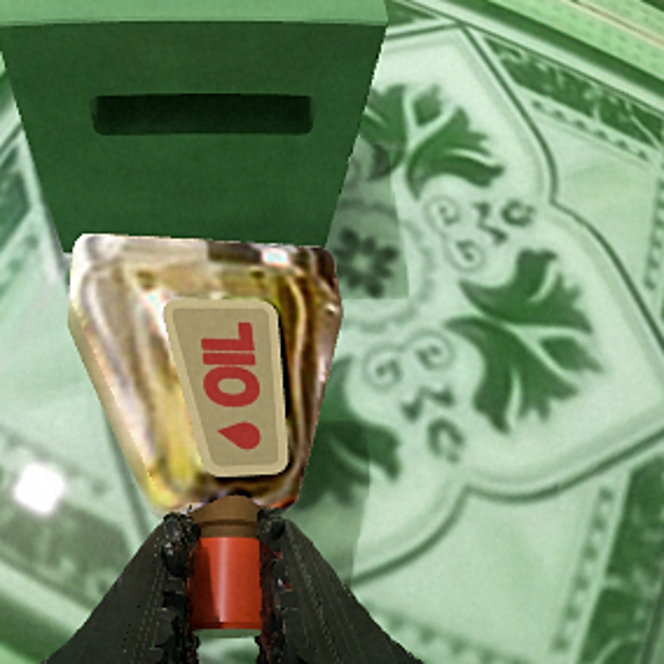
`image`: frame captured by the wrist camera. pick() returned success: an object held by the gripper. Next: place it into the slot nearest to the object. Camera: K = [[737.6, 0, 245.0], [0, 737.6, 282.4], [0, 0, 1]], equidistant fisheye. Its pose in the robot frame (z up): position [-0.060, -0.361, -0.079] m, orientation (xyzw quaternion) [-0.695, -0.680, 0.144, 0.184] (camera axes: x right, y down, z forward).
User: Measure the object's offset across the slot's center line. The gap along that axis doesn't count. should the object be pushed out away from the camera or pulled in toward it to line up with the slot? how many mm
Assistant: pushed out away from the camera, 7.9 mm
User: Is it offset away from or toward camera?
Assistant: Toward
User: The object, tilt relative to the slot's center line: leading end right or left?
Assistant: left
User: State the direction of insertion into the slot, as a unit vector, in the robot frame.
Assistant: [-1.00, 0.00, 0.00]
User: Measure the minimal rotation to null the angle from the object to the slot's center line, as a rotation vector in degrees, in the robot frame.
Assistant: [0, 7, -4]
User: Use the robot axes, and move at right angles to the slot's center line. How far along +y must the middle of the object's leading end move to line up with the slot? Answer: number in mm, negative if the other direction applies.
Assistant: +0.1
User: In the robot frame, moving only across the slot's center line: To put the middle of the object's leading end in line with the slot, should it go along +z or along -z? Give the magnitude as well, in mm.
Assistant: -z, 7.9 mm
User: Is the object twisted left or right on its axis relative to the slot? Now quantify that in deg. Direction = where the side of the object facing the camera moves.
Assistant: right, 11°
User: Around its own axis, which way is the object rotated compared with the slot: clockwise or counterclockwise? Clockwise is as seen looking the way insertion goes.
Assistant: clockwise
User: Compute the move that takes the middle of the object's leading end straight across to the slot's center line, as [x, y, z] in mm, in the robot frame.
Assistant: [0.0, 0.1, -7.9]
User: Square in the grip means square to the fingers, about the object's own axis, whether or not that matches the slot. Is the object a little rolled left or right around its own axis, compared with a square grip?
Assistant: right
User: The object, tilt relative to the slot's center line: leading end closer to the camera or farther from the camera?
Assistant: farther
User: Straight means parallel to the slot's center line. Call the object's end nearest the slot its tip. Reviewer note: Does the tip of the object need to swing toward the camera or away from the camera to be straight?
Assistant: The tip needs to swing 7° toward the camera.
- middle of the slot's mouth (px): [203, 114]
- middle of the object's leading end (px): [203, 254]
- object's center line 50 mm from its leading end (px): [234, 560]
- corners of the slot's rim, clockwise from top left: [87, 95], [319, 95], [311, 134], [94, 135]
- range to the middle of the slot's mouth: 14.8 cm
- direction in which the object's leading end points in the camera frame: [-0.11, -0.83, 0.55]
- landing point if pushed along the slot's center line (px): [202, 88]
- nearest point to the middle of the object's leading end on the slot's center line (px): [204, 276]
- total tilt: 8°
